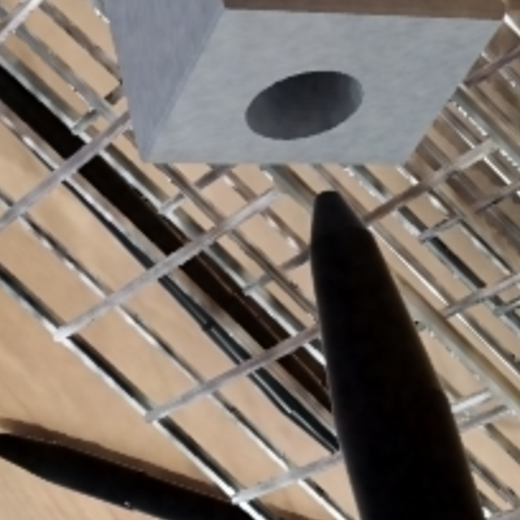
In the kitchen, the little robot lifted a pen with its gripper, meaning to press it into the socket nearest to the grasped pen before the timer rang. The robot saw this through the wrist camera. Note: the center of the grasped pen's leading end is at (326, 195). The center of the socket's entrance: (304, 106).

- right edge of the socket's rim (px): (363, 89)
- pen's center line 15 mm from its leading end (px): (374, 360)
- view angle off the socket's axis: 58.0°
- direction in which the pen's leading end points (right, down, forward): [-0.26, -0.79, 0.56]

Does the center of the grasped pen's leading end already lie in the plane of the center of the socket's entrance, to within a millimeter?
no
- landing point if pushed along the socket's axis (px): (297, 91)

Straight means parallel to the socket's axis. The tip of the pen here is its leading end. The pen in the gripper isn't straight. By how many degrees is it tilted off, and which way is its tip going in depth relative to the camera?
5.0°, tip away from the camera

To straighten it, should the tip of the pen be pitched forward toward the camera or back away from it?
The tip should be pitched forward toward the camera.

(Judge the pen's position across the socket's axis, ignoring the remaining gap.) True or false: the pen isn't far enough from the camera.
True

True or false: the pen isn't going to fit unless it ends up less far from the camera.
False

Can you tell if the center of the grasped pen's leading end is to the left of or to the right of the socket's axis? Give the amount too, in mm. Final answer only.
0.3 mm left
